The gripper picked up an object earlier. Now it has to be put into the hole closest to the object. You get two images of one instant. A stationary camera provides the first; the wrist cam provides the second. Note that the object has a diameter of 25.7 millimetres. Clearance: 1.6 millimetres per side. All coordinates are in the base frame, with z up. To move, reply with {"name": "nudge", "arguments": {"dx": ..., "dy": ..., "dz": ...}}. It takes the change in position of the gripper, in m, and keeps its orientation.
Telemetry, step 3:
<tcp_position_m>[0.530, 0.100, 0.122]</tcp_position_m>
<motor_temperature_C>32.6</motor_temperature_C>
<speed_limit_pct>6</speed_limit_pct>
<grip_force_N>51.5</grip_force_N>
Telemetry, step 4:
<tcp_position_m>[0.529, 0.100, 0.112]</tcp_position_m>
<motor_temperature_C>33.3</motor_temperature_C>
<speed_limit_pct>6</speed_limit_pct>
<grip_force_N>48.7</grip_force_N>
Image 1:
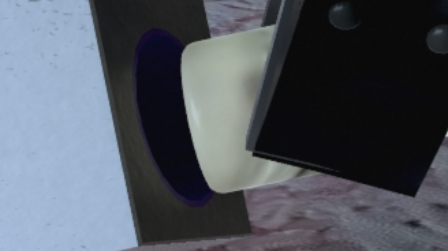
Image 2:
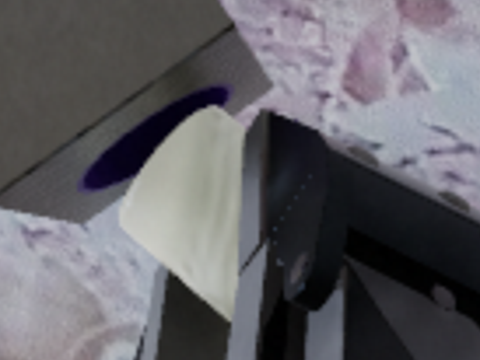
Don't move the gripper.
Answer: {"name": "nudge", "arguments": {"dx": 0.000, "dy": 0.000, "dz": 0.000}}
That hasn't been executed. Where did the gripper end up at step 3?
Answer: [0.530, 0.100, 0.122]
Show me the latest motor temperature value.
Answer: 33.3 C
